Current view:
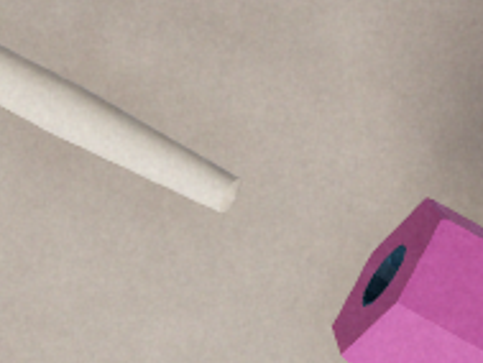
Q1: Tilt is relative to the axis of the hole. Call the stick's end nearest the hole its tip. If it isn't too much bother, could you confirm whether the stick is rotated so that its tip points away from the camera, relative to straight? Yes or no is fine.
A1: No

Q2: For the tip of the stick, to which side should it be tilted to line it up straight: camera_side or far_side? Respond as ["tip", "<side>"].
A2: ["tip", "far_side"]

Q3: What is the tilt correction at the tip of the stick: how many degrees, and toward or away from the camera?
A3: 26° away from the camera

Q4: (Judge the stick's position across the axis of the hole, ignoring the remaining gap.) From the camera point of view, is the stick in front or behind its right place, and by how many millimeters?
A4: In front, 1.6 mm

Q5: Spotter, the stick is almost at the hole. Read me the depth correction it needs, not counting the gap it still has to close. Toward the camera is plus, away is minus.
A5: -1.6 mm
